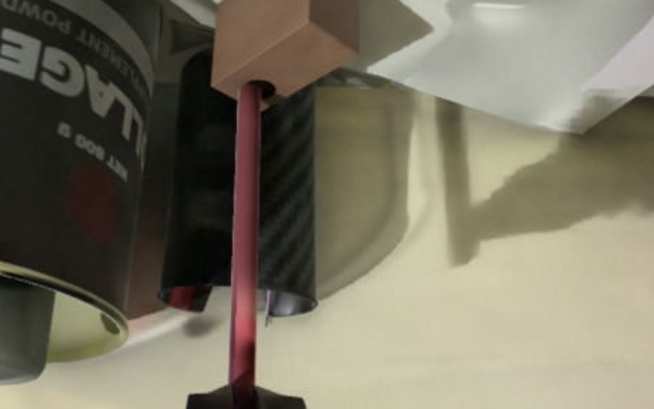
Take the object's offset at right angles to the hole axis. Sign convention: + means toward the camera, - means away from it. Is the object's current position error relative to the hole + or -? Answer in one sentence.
The error is +.
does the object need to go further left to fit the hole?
no
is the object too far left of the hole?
yes
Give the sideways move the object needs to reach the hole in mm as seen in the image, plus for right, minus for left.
+3.7 mm
